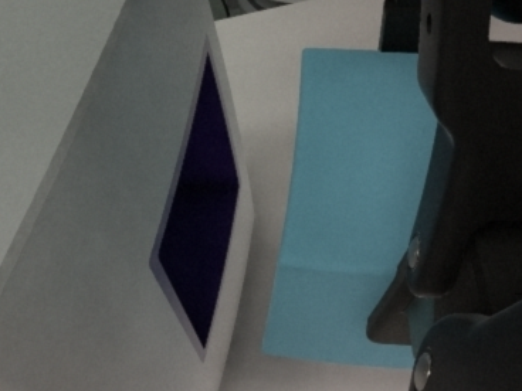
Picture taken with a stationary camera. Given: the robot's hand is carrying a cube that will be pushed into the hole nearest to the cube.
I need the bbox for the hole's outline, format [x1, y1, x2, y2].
[156, 49, 239, 351]

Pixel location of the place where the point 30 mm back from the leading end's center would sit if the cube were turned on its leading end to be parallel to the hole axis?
[399, 208]

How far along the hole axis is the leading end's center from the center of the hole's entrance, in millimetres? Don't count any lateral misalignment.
21.1 mm

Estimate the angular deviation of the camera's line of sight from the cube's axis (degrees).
89°

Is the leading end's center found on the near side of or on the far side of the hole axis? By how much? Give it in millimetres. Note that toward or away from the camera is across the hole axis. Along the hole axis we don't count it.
Near side, 0.6 mm

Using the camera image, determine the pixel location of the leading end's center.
[288, 211]

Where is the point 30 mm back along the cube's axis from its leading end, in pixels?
[397, 220]

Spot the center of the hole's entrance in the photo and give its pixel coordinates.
[211, 210]

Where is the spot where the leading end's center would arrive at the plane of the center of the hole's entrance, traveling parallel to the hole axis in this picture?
[211, 210]

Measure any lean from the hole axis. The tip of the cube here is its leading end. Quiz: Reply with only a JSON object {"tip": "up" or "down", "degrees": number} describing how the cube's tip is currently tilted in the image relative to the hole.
{"tip": "up", "degrees": 6}

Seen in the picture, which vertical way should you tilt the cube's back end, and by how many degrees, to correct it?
Up, 6°

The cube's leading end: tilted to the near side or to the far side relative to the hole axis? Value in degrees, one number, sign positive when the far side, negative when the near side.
-3

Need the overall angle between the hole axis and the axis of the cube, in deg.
7°
